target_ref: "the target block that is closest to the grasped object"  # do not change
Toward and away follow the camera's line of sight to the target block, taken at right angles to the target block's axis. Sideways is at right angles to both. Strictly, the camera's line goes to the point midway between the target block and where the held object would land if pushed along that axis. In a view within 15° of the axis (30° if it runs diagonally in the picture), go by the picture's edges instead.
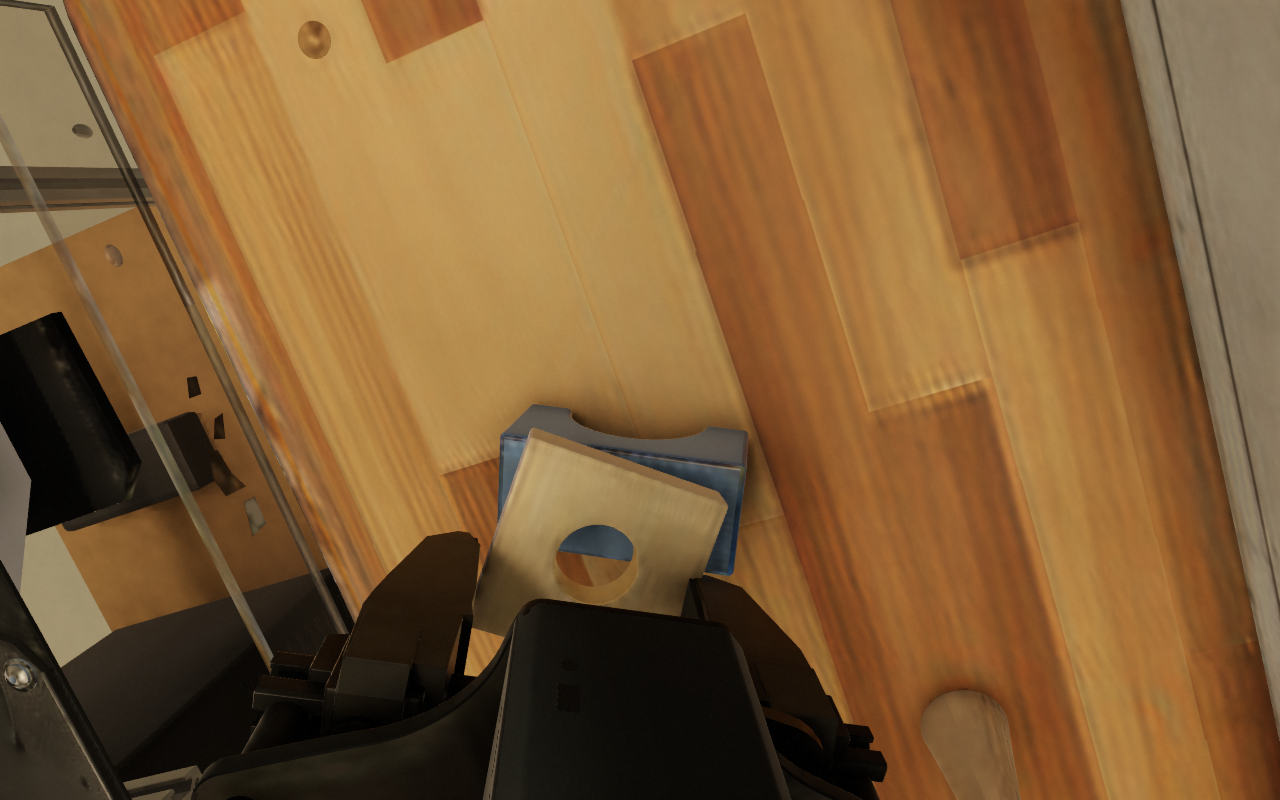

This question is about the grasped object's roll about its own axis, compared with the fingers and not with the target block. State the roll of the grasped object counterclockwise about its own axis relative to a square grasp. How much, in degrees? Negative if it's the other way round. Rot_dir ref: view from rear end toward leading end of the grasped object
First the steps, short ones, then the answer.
Across its leading end, its midline runs from (499, 517) to (688, 576)
Square in the fingers, that would run from (495, 532) to (693, 561)
So it's rolled about 9° clockwise
Answer: -9
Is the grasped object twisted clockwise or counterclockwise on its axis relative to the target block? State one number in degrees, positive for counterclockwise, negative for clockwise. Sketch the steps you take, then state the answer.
Across its leading end, its midline runs from (499, 517) to (688, 576)
Matched to the target block, that would run from (494, 542) to (694, 552)
So it's rolled about 15° clockwise
Answer: -15
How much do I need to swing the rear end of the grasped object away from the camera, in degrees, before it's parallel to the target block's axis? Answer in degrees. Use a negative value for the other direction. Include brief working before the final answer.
Leading end at (595, 547)
10 mm back along its center line: (598, 563)
If it were straight, that would be at (586, 568)
The difference has a component of 8.4 px toward the camera
At about 4.3 px/mm, that's 8.4 / 4.3 = 2.0 mm
Its rear end leans asin(2.0 / 10) = 12° that way, so its leading end points away from the camera
Answer: +12
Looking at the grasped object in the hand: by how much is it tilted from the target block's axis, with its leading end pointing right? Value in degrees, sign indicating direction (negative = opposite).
-11
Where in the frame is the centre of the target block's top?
(616, 506)
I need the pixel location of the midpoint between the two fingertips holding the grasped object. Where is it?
(577, 598)
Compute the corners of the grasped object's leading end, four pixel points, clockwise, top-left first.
(531, 426), (722, 489), (656, 661), (468, 605)
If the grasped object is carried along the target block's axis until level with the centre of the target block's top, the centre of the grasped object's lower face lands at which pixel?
(614, 507)
